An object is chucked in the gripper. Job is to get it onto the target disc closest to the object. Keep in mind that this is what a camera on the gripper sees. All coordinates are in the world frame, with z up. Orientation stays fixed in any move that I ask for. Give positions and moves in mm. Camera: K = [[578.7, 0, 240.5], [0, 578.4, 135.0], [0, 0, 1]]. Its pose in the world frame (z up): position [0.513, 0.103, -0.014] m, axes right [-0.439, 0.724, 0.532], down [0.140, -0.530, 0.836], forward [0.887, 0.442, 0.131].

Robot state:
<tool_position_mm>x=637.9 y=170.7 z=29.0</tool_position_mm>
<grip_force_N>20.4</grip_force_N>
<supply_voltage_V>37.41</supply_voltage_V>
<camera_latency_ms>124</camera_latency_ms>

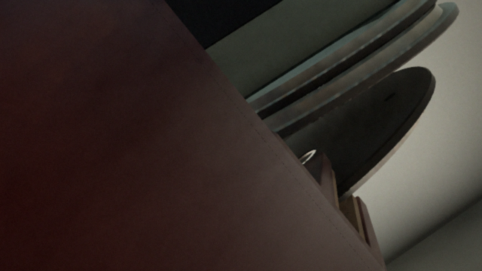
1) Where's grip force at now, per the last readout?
20.4 N
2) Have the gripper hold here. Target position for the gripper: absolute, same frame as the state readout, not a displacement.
x=637.9 y=170.7 z=29.0
